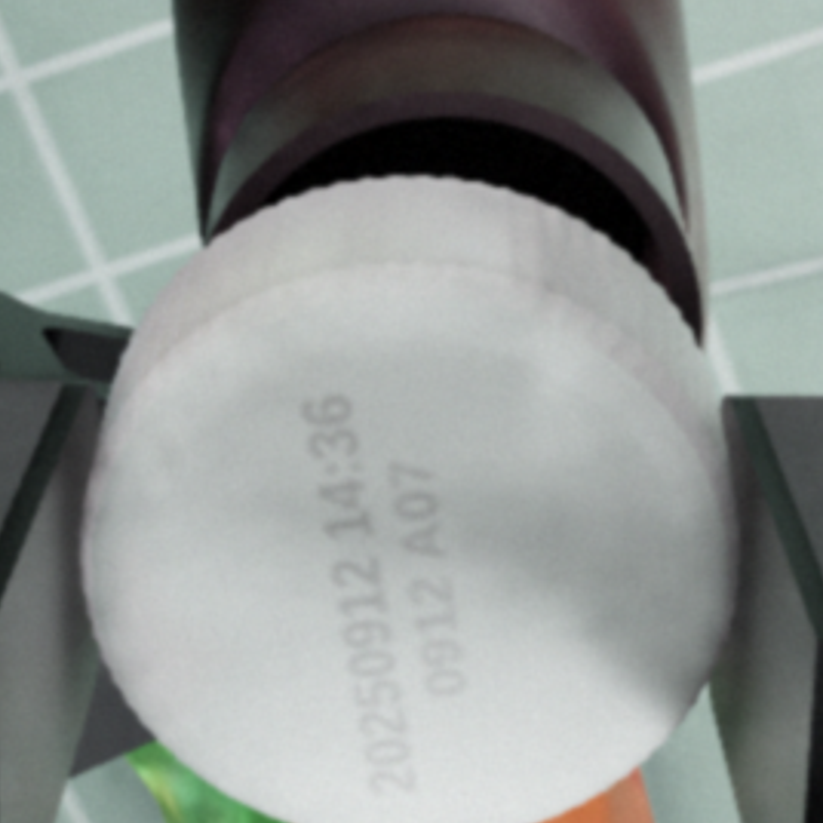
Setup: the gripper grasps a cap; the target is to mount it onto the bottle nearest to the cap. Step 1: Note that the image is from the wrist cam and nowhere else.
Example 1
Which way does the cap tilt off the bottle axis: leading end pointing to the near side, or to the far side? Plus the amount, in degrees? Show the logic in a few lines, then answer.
Leading end at (413, 456)
10 mm back along its center line: (410, 535)
If it were straight, that would be at (412, 531)
The difference has a component of 3.9 px to the far side
At about 13.93 px/mm, that's 3.9 / 13.93 = 0.3 mm
Its tail end leans asin(0.3 / 10) = 2° that way, so its leading end points to the near side
Answer: Near side, 2°
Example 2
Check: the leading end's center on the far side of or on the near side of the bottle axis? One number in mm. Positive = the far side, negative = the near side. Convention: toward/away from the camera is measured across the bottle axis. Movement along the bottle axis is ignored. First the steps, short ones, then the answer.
Leading end at (413, 456), bottle at (445, 332)
Gap along the axis ≈ 3.4 mm
Pushed straight on, it lands at (413, 433)
Its miss has a component of 100.6 px to the far side
Scale that way ≈ 13.24 px/mm
Offset = 100.6 / 13.24 = 7.6 mm
Answer: 7.6
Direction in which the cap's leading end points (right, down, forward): [0.01, -0.35, 0.94]
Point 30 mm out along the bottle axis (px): (451, 560)
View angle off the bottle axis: 25°
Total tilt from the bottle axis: 2°
